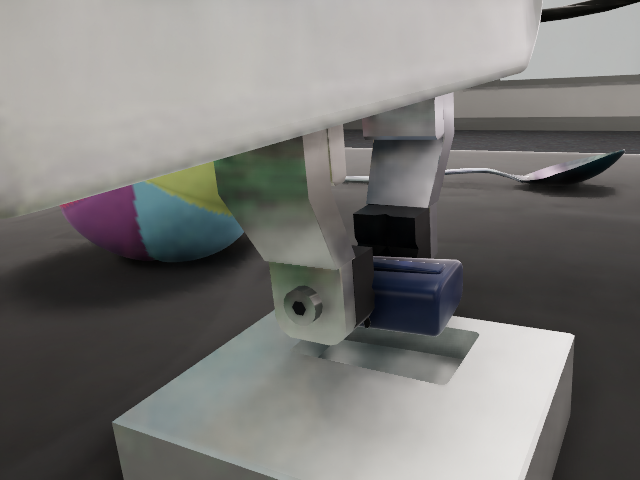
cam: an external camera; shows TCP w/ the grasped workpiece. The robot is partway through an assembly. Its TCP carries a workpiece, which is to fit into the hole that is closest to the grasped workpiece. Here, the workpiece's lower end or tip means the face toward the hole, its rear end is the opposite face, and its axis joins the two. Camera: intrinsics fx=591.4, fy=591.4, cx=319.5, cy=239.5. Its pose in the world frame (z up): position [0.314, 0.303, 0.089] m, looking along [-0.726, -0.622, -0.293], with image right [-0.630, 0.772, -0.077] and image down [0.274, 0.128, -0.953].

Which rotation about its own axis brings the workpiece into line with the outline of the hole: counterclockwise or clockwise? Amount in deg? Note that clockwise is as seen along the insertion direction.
4° clockwise

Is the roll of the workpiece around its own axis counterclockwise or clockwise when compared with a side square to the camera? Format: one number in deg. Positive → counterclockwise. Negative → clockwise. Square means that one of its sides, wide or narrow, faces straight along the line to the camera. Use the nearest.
-22
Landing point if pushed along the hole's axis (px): (377, 331)

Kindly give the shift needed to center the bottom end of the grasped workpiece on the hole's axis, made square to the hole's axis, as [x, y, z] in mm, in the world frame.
[3.8, 4.6, 0.0]
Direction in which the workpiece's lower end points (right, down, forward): [0.07, 0.95, 0.29]
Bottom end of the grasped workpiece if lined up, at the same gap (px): (383, 322)

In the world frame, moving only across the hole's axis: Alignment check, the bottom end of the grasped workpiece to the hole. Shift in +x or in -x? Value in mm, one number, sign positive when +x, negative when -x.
3.8

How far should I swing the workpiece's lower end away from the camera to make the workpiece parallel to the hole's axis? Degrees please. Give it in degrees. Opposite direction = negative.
0

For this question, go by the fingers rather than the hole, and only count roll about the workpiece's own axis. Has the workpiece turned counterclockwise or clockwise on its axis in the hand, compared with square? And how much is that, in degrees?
6° counterclockwise

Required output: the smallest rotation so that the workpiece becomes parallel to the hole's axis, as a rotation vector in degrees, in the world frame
[0, 0, 0]

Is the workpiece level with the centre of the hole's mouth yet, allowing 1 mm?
No

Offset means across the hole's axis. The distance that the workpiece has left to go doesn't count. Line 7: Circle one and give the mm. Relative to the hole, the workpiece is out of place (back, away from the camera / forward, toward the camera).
Back, away from the camera, 5.8 mm

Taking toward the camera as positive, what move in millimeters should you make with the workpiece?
5.8 mm

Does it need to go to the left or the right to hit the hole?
right

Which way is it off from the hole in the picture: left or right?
Left
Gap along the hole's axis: 5.4 mm
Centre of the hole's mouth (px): (384, 342)
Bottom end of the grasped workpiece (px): (376, 312)
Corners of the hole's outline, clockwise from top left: (286, 352), (338, 309), (481, 332), (446, 386)
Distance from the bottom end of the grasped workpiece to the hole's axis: 6.0 mm
